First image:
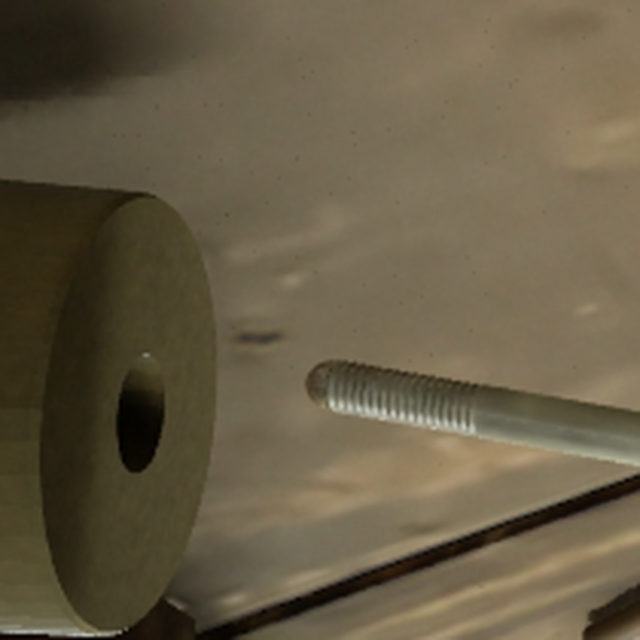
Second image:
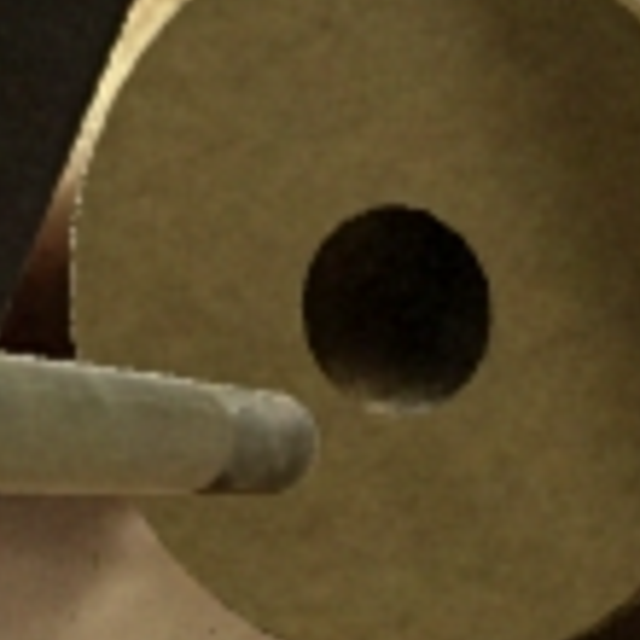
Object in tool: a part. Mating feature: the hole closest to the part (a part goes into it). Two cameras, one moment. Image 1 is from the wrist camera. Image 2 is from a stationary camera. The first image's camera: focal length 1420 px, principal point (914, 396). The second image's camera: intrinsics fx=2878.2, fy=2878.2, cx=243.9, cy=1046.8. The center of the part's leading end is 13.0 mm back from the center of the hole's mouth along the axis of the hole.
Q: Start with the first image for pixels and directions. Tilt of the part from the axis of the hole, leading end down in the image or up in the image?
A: Up
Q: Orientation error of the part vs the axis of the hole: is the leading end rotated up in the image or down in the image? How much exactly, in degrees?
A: 6° up
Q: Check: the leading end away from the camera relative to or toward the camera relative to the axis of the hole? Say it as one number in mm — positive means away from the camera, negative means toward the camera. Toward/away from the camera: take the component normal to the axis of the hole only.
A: 2
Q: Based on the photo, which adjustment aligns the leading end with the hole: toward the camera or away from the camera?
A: Toward
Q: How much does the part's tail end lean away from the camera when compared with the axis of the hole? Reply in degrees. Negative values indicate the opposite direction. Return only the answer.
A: -13
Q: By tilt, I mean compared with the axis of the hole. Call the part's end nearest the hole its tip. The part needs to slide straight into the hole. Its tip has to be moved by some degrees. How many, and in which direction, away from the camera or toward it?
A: 13 degrees, toward the camera.
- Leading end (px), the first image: (311, 381)
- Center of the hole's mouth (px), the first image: (141, 414)
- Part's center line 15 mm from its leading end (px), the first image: (474, 409)
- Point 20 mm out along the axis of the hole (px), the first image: (385, 430)
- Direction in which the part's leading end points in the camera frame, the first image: [-0.98, -0.17, 0.08]
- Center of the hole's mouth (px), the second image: (395, 311)
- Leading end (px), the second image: (283, 444)
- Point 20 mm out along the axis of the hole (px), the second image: (220, 369)
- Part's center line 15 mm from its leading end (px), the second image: (185, 437)
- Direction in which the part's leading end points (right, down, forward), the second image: [0.28, -0.18, 0.94]
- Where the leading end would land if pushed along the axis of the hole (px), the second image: (390, 402)
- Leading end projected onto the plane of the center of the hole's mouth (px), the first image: (156, 369)
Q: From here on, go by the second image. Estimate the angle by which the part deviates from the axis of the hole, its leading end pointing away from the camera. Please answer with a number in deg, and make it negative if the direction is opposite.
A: 12
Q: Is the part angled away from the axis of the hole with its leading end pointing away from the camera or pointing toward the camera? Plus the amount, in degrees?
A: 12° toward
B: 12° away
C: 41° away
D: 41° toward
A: B
